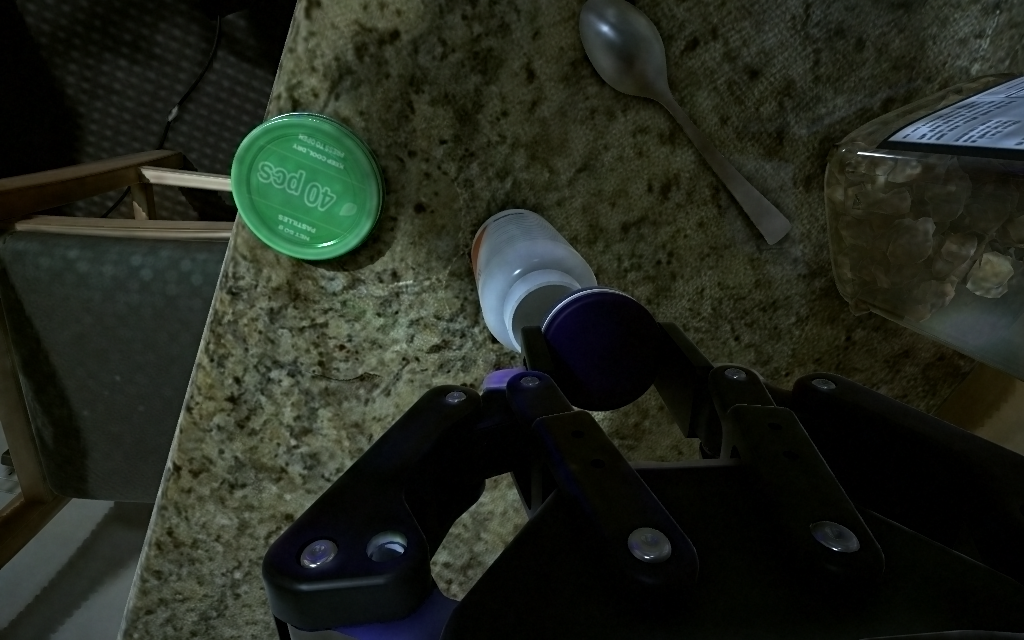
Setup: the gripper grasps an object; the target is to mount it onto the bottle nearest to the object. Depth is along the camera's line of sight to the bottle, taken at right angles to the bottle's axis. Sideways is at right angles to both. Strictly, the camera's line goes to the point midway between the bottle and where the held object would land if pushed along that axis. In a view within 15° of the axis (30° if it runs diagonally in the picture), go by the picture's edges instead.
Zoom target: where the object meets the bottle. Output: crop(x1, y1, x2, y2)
crop(430, 200, 690, 460)
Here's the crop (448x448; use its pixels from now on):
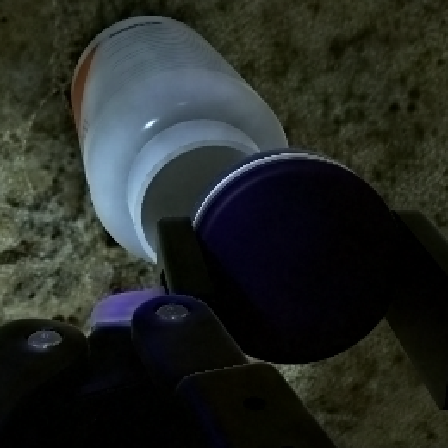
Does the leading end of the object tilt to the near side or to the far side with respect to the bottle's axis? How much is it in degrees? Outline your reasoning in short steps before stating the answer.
If it were straight, the object would be seen about 31° from end-on
It's seen about 20° from end-on
Its back end leans 31 - 20 = 11° to the near side, so its leading end points to the far side
So: far side, 11 degrees
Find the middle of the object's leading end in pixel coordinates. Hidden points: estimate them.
x=283, y=246
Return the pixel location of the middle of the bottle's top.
x=209, y=211
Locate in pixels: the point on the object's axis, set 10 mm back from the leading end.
x=293, y=260
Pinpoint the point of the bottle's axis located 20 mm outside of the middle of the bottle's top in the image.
x=230, y=250
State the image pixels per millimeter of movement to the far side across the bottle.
4.0
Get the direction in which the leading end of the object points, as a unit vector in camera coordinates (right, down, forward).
[-0.03, -0.23, 0.97]
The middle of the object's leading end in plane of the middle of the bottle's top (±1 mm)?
no
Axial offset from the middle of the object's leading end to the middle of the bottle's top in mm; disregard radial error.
21.1 mm
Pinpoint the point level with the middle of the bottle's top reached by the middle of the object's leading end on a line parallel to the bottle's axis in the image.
x=256, y=205
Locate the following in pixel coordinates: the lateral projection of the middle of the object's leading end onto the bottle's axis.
x=231, y=253
